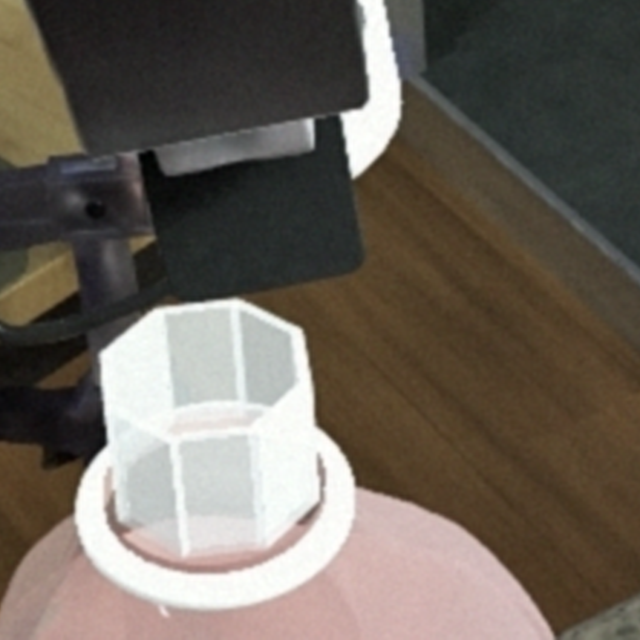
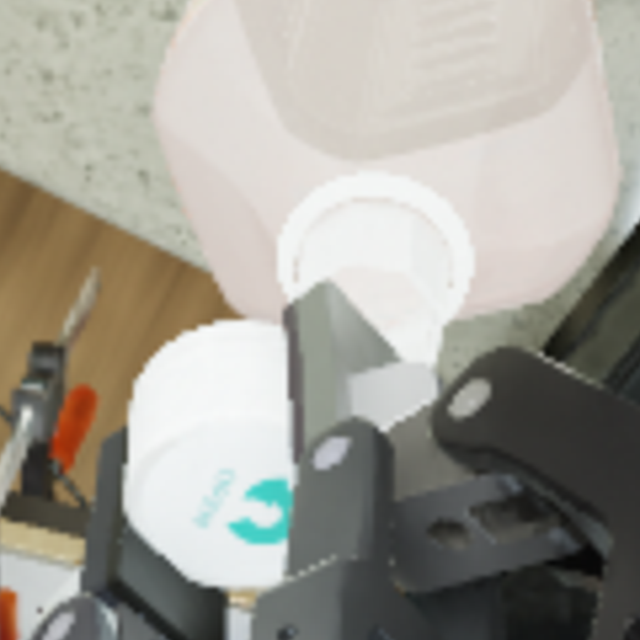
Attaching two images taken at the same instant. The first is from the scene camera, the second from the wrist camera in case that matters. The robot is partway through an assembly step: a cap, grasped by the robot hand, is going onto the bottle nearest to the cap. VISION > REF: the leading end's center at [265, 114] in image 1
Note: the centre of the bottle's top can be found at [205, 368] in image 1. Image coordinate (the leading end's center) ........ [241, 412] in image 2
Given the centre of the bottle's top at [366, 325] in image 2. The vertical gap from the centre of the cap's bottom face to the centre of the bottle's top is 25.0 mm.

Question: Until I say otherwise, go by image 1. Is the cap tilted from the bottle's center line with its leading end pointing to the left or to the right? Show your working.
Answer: Leading end at [265, 114]
10 mm back along its center line: [254, 48]
If it were straight, that would be at [259, 41]
The difference has a component of 6.1 px to the left
At about 9.01 px/mm, that's 6.1 / 9.01 = 0.7 mm
Its rear end leans asin(0.7 / 10) = 4° that way, so its leading end points to the right
Final answer: Right
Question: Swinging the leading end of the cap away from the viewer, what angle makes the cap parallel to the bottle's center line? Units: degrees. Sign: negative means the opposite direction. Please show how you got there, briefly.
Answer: Leading end at [265, 114]
10 mm back along its center line: [254, 48]
If it were straight, that would be at [259, 41]
The difference has a component of 6.2 px toward the viewer
At about 5.03 px/mm, that's 6.2 / 5.03 = 1.2 mm
Its rear end leans asin(1.2 / 10) = 7° that way, so its leading end points away from the viewer
Final answer: -7
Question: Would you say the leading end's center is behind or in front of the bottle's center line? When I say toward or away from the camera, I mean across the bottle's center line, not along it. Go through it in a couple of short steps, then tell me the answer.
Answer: Image 1: leading end at [265, 114], bottle at [205, 368]
Image 2: leading end at [241, 412], bottle at [366, 325]
Let g be the gap along the axis, d the offset away from image 1's camera, and s the offset to the right in image 1
s ≈ 9.4 mm
In image 1 it looks 27.5 mm out along the axis: 0.76 g + 0.65 d - 0.01 s = 27.5
In image 2 it looks -16.1 mm across the axis (right is positive): -0.75 d - 0.66 s = -16.1
Solving: g = 25.0 mm, d = 13.2 mm
Final answer: Behind
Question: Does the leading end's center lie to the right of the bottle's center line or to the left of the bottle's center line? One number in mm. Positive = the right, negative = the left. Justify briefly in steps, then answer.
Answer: Leading end at [265, 114], bottle at [205, 368]
Gap along the axis ≈ 25.0 mm
Pushed straight on, it lands at [279, 287]
Its miss has a component of 81.1 px to the right
Scale that way ≈ 8.64 px/mm
Offset = 81.1 / 8.64 = 9.4 mm
Final answer: 9.4
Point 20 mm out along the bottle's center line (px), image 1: [191, 228]
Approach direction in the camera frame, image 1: [0.05, 0.85, 0.53]
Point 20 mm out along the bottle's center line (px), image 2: [356, 397]
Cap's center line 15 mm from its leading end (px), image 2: [241, 474]
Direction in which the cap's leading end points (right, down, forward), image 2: [-0.02, -0.54, 0.84]
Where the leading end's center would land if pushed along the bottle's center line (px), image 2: [263, 321]
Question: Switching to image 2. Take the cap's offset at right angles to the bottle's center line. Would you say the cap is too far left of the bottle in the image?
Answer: Yes
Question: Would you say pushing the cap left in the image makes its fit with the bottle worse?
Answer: Yes
